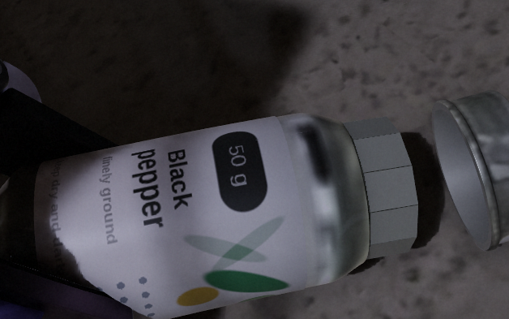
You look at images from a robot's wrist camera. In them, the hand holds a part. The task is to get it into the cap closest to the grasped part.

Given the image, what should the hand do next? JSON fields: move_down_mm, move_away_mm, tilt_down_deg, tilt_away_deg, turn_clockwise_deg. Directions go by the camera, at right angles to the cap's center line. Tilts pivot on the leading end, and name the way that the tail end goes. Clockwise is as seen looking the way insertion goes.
{"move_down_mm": 3.0, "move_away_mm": 4.1, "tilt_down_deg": 6, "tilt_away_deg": 10, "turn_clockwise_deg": 0}
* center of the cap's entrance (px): (460, 175)
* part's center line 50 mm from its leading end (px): (207, 213)
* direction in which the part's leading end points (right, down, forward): [0.98, -0.14, 0.14]
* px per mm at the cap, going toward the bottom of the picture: 3.7
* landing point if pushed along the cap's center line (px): (460, 163)
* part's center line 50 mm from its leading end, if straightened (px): (213, 235)
